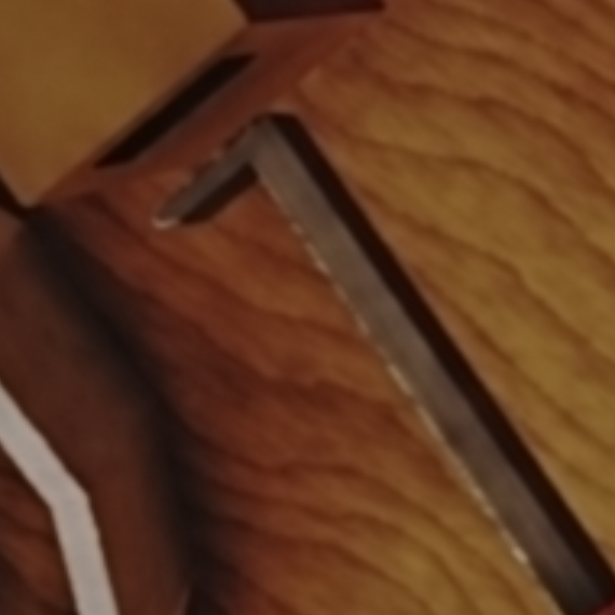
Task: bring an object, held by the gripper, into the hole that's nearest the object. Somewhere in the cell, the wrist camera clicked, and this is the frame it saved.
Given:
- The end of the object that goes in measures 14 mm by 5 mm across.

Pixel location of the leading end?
[221, 162]
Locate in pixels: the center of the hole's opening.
[175, 110]
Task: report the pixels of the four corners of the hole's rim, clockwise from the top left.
[89, 169], [223, 58], [259, 53], [130, 160]
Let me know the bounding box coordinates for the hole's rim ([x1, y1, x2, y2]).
[89, 53, 259, 169]
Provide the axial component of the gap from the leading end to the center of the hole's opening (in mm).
5.4 mm
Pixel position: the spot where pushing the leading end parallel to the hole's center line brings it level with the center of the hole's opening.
[186, 112]
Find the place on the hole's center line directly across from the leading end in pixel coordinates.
[212, 161]
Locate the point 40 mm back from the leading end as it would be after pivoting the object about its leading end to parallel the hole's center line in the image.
[494, 540]
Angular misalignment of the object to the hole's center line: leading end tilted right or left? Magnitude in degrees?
right, 1°
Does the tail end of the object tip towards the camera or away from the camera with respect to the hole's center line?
towards
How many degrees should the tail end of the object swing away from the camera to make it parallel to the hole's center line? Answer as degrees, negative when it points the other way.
8
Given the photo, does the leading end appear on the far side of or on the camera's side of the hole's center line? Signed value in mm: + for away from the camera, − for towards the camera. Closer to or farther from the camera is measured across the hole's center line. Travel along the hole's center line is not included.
2.8
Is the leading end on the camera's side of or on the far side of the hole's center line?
far side
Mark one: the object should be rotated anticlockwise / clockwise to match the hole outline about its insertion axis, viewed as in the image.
anticlockwise
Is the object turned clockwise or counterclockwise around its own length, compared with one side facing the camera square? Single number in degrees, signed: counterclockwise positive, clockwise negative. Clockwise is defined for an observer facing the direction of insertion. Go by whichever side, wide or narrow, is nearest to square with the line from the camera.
23
